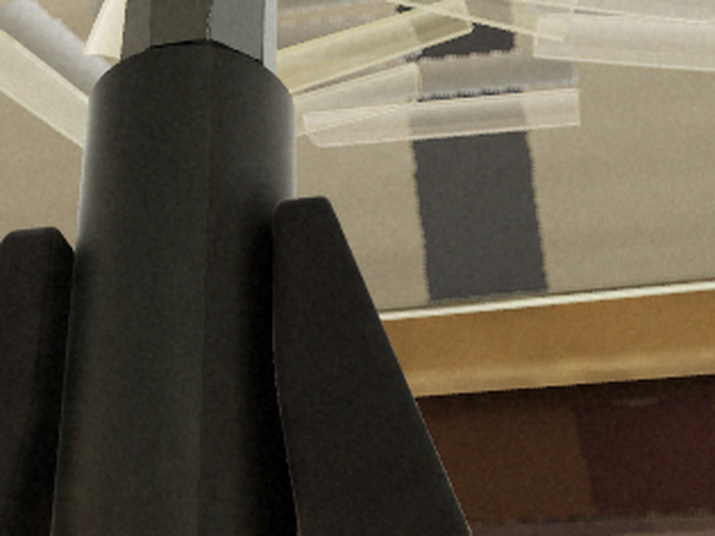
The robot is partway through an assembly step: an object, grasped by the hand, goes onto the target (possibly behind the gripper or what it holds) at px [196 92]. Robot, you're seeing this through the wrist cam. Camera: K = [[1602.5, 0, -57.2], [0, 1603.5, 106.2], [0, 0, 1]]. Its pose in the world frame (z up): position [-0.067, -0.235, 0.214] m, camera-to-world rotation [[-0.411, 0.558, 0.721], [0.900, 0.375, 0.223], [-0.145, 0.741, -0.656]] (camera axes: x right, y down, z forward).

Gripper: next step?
Move the object 2.2 mm to the near side. Then push it straight on.

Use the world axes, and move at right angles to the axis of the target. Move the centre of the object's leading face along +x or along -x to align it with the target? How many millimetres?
2.1 mm -x

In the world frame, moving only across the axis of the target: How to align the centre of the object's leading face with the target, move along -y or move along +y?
-y

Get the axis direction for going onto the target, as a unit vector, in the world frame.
[0.00, 0.00, -1.00]

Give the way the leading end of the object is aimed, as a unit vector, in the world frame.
[0.00, -0.02, -1.00]

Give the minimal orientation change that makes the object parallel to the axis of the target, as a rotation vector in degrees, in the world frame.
[1, 0, 0]

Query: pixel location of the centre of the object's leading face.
(190,116)

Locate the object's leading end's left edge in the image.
(87,111)

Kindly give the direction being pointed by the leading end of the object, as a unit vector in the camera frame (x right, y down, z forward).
[0.13, -0.75, 0.65]

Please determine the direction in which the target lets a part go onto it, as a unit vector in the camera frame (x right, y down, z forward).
[0.15, -0.74, 0.66]

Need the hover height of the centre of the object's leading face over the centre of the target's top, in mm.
0.6

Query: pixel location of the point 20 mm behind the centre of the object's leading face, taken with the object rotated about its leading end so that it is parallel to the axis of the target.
(178,315)

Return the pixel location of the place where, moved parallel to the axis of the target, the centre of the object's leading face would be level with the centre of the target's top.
(190,110)
